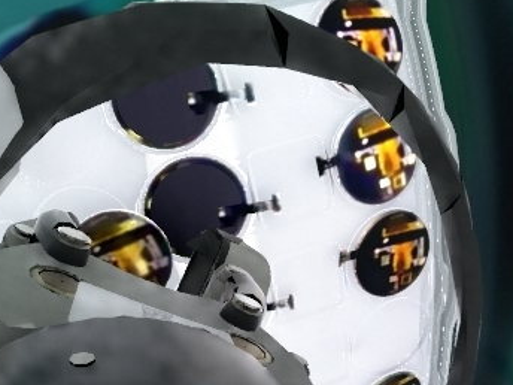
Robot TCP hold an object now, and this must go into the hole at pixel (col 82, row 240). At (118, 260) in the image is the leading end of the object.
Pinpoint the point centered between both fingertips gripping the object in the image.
(119, 259)
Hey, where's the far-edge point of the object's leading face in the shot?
(102, 303)
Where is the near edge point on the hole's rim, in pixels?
(99, 189)
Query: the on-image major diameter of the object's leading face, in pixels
107
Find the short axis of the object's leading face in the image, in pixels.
97
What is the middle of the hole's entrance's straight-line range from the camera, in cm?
19.2 cm
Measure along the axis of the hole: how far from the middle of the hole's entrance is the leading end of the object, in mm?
9 mm
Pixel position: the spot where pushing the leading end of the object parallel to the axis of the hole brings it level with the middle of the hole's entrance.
(120, 252)
